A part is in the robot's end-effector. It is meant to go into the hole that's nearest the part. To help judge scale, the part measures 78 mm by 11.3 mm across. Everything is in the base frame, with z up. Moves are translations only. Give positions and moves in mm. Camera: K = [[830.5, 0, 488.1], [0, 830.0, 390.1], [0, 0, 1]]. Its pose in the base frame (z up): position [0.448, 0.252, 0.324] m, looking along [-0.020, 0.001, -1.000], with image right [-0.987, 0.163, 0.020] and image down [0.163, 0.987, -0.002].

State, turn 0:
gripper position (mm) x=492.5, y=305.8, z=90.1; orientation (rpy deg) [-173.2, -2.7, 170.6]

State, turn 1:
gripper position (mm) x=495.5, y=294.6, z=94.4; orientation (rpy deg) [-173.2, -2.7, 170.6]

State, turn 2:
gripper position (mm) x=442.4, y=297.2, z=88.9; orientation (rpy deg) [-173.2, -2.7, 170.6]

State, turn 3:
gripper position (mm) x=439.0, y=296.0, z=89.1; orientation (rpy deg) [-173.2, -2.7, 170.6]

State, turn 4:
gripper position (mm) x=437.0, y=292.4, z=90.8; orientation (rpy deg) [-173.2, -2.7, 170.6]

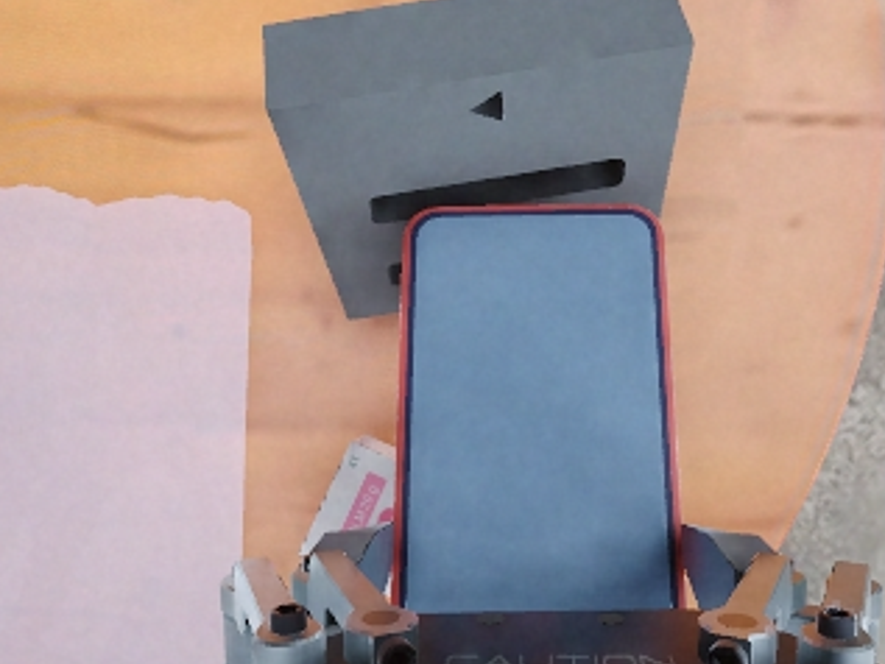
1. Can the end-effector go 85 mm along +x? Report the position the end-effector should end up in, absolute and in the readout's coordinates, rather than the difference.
x=522.0, y=292.4, z=90.8
